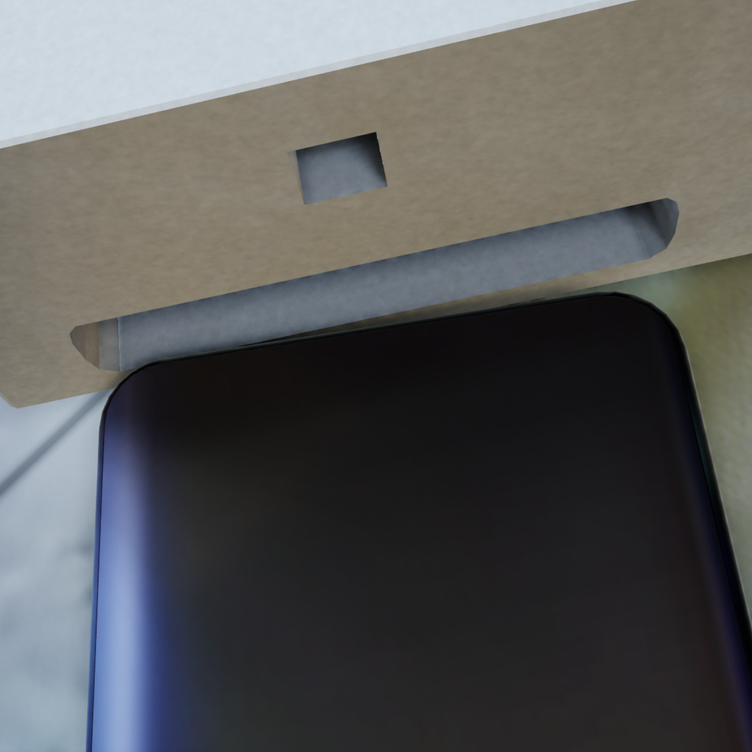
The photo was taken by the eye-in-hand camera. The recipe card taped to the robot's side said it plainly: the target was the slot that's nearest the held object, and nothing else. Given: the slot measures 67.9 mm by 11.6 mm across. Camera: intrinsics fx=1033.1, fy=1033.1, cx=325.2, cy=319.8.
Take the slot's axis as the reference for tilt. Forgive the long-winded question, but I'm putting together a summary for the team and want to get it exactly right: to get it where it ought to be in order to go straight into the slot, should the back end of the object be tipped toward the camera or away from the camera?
Toward
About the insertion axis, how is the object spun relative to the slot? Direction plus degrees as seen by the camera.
CCW 3°
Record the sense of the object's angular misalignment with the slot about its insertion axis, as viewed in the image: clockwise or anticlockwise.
anticlockwise
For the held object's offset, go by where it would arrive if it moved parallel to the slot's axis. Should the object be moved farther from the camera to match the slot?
No
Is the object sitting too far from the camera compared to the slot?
Yes
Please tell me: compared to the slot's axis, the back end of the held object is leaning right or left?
left
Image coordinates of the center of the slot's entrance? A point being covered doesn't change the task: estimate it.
[371, 291]
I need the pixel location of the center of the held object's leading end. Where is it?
[376, 334]
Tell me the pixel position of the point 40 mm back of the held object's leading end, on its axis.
[409, 707]
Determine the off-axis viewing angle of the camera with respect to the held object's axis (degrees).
65 degrees
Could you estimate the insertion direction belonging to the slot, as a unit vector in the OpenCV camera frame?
[-0.14, -0.85, 0.51]
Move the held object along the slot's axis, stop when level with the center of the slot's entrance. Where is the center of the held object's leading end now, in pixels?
[371, 311]
